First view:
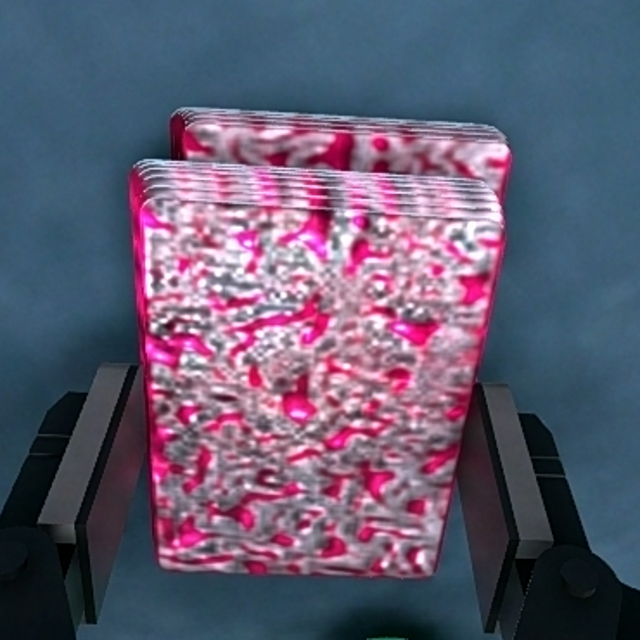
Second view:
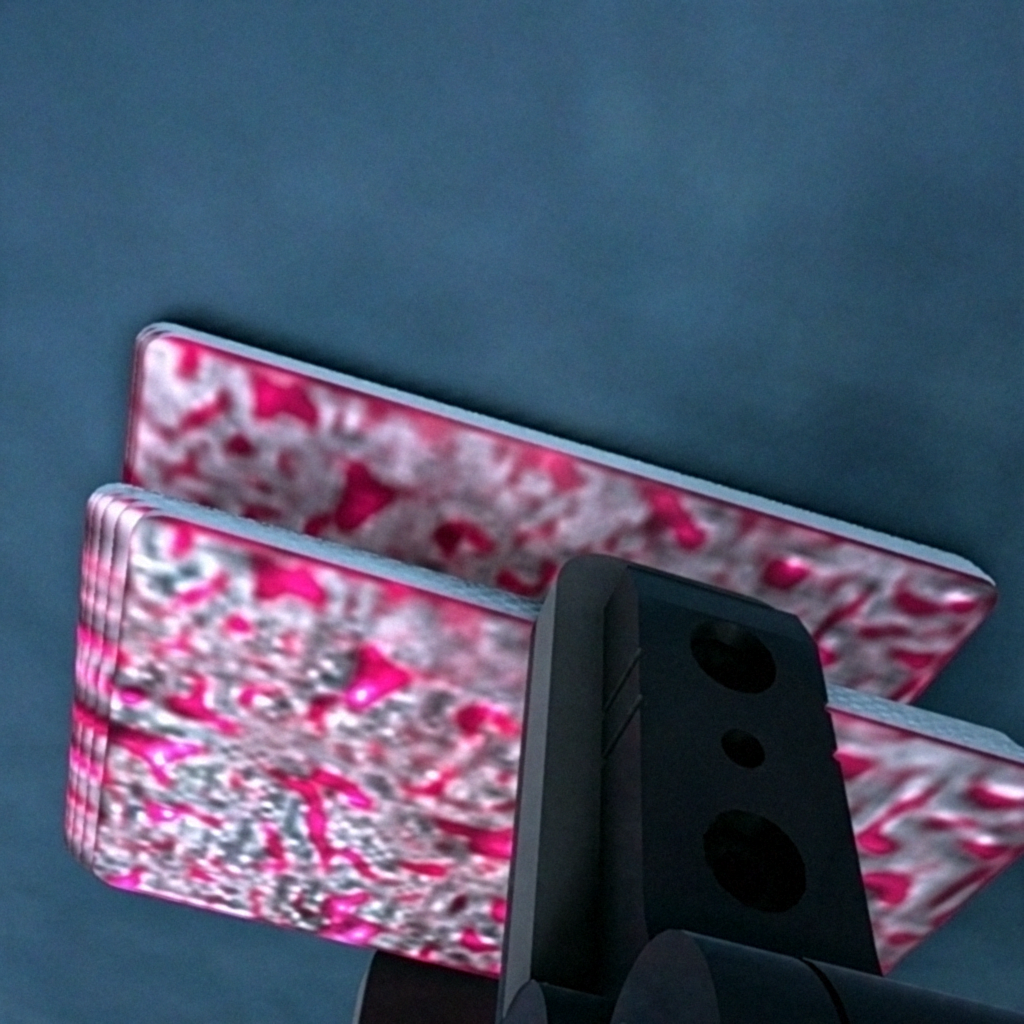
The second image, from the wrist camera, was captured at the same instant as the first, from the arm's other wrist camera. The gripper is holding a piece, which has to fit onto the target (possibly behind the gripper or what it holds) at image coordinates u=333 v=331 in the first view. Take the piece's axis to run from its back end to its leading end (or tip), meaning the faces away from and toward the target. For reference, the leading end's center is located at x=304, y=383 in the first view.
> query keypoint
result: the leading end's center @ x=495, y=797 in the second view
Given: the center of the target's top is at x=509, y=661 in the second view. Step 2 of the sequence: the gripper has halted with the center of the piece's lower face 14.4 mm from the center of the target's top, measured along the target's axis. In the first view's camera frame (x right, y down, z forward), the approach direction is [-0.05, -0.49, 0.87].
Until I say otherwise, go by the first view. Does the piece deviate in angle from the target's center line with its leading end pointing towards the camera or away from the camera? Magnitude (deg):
0°
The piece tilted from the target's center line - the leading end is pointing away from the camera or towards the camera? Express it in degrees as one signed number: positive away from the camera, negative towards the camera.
0
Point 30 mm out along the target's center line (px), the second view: x=483, y=904
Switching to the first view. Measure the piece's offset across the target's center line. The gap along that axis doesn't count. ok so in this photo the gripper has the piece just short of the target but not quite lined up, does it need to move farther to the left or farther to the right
farther to the right
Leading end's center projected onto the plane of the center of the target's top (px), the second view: x=506, y=693
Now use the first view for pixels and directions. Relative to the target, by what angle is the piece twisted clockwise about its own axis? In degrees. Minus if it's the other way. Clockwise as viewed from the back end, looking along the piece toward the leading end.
0
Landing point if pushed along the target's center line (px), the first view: x=306, y=335
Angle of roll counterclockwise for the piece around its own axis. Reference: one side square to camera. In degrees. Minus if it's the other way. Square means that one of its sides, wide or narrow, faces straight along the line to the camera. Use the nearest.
-1
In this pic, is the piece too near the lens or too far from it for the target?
Too far
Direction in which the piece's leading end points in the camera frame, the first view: [-0.04, -0.48, 0.87]
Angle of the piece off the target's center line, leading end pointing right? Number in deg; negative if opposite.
0
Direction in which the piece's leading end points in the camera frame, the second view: [0.09, -0.63, 0.77]
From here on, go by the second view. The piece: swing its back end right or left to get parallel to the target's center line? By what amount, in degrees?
0°
